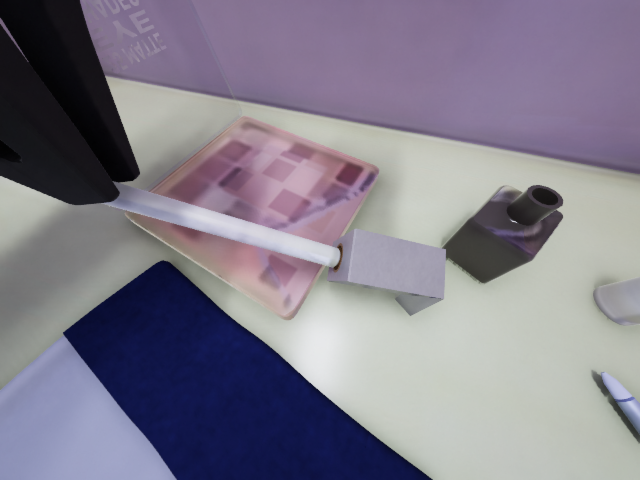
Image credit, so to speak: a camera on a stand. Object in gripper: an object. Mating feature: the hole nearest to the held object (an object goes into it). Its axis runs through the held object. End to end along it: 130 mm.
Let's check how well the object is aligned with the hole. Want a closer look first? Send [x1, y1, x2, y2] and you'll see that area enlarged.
[260, 200, 380, 320]
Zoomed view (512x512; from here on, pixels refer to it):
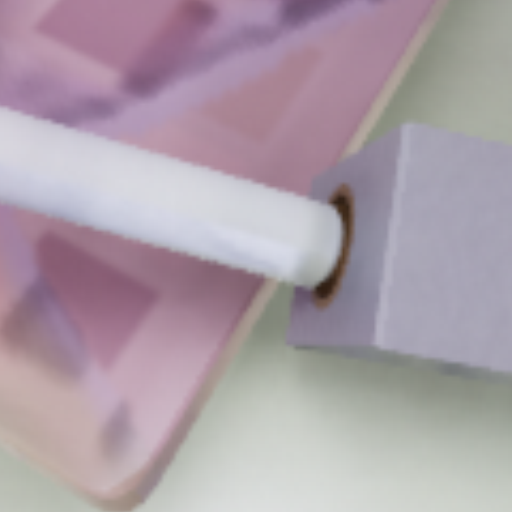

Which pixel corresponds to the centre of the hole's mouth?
[331, 246]

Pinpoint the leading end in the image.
[332, 250]

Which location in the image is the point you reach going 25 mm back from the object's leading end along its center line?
[46, 167]

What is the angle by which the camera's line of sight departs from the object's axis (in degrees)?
72 degrees

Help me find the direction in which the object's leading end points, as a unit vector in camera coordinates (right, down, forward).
[0.94, 0.28, 0.20]

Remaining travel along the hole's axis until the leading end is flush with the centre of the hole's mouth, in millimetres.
0.4 mm

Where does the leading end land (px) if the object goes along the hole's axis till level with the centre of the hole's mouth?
[336, 250]

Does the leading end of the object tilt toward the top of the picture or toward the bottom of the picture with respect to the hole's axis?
down

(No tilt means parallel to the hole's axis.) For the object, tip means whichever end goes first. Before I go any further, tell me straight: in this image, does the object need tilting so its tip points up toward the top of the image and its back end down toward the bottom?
Yes

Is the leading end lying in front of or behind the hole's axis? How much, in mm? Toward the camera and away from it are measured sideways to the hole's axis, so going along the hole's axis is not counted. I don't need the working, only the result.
in front, 1.8 mm

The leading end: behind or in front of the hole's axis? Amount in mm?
in front, 1.8 mm
